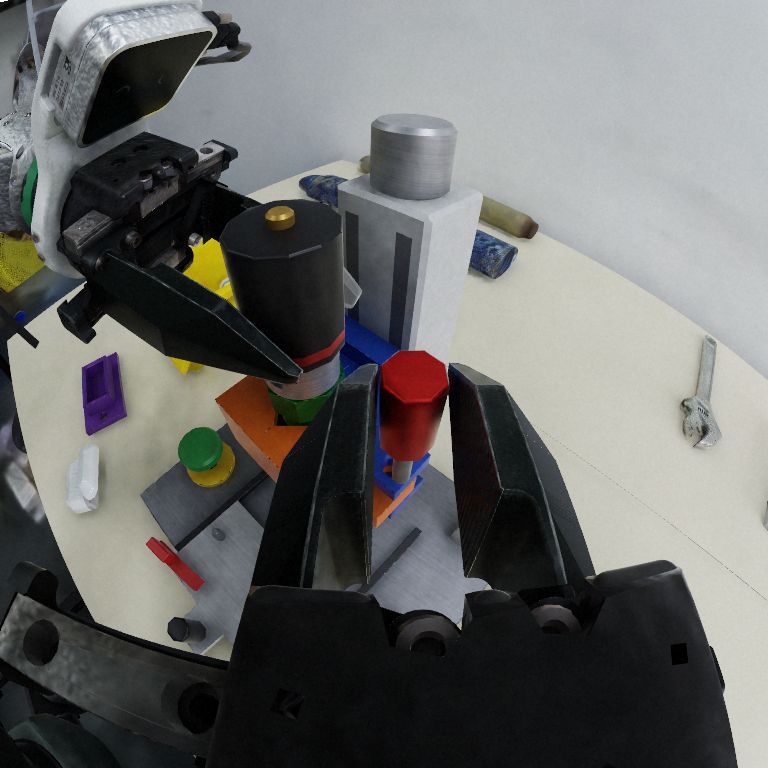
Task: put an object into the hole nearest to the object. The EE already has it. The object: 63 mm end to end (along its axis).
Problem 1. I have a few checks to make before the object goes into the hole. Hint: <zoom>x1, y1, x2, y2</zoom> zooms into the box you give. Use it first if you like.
<zoom>350, 430, 450, 530</zoom>
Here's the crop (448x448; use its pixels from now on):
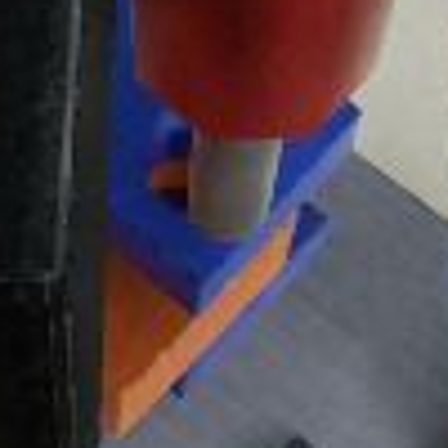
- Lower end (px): [223, 228]
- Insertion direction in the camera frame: [-0.04, 0.62, 0.78]
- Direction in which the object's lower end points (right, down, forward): [-0.01, 0.59, 0.81]
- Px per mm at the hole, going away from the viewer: 10.5
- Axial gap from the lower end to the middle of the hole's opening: 4.5 mm
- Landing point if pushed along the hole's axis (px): [219, 250]

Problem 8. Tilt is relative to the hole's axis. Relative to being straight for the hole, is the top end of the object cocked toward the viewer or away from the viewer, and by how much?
Toward the viewer, 3°

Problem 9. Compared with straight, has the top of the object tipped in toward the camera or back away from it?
It has tipped 3 degrees in toward the camera.

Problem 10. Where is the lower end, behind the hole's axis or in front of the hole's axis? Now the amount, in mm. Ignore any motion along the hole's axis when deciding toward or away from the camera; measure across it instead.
In front, 7.6 mm

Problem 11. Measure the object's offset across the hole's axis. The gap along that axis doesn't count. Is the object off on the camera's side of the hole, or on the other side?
the camera's side

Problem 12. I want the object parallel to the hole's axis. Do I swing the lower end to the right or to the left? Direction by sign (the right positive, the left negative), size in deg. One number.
-1
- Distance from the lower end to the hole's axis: 8.4 mm
